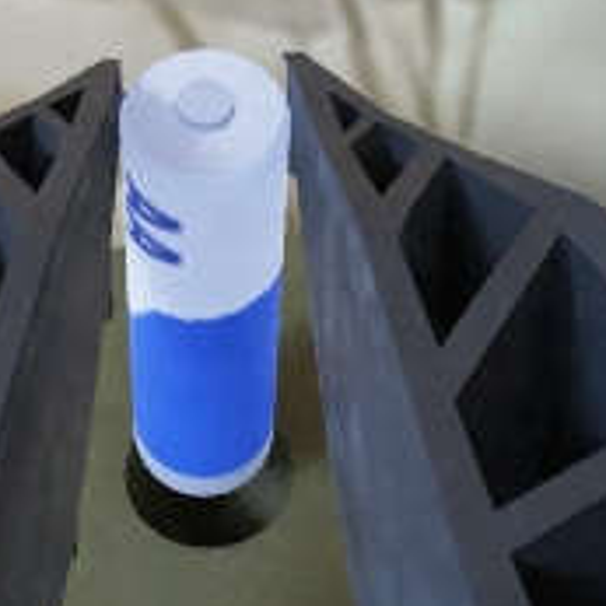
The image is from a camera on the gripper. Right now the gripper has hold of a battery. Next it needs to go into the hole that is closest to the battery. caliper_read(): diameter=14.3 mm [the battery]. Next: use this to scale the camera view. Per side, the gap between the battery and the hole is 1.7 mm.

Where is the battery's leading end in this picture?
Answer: (203, 430)
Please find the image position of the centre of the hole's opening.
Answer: (209, 469)
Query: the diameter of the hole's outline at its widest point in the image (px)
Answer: 170 px
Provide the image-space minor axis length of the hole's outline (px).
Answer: 147 px
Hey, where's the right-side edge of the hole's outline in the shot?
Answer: (294, 467)
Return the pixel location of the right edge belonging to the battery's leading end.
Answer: (273, 428)
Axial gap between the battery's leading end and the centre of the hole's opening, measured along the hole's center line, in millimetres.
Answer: 6 mm
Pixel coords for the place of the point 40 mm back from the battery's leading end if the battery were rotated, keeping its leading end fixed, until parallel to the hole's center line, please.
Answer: (196, 107)
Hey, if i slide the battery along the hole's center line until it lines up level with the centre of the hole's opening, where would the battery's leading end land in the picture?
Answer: (204, 469)
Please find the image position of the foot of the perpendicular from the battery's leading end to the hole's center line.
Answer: (208, 430)
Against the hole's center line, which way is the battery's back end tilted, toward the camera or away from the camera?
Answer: toward
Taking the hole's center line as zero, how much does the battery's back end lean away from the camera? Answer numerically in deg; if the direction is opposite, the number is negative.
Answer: -13
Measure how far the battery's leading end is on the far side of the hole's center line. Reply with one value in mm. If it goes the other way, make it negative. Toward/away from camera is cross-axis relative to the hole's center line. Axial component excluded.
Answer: 0
